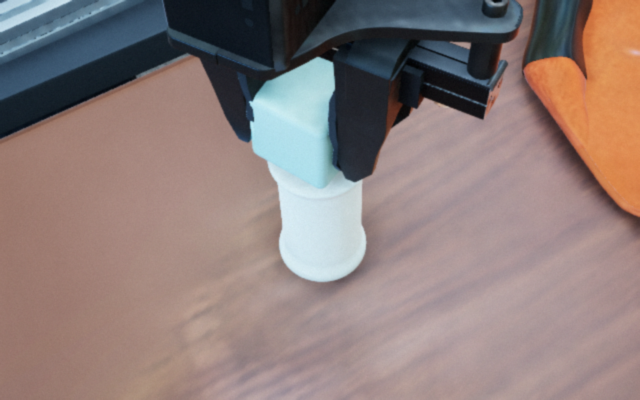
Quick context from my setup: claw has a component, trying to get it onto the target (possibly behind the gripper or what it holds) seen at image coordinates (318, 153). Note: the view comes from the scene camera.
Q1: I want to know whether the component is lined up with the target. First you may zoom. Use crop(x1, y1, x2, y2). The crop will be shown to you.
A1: crop(200, 30, 440, 270)
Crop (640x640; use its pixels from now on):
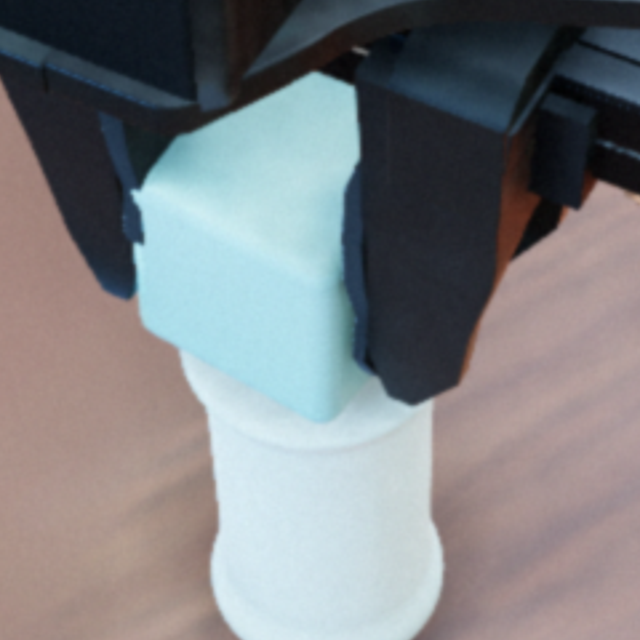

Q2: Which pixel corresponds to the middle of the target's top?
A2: [316, 329]

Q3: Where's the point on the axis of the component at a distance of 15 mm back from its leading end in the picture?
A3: [295, 213]

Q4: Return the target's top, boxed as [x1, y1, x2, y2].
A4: [178, 224, 454, 442]

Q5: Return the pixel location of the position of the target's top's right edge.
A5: [455, 322]

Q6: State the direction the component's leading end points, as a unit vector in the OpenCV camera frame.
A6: [0.01, 0.58, 0.81]

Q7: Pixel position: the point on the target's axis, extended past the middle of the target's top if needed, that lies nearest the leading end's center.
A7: [316, 318]

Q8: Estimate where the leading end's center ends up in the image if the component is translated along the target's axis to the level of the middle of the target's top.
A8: [298, 318]

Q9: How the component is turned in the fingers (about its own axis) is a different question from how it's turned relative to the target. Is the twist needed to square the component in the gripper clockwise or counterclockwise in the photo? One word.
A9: counterclockwise

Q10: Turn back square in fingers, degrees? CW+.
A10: -6°

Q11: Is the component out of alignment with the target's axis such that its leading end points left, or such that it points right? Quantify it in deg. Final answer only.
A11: 1° left

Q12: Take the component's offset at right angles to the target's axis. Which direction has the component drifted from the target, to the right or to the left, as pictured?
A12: It has drifted to the left.

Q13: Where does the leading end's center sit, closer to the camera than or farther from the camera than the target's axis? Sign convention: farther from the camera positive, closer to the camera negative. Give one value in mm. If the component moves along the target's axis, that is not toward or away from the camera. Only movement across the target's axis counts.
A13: 1.6
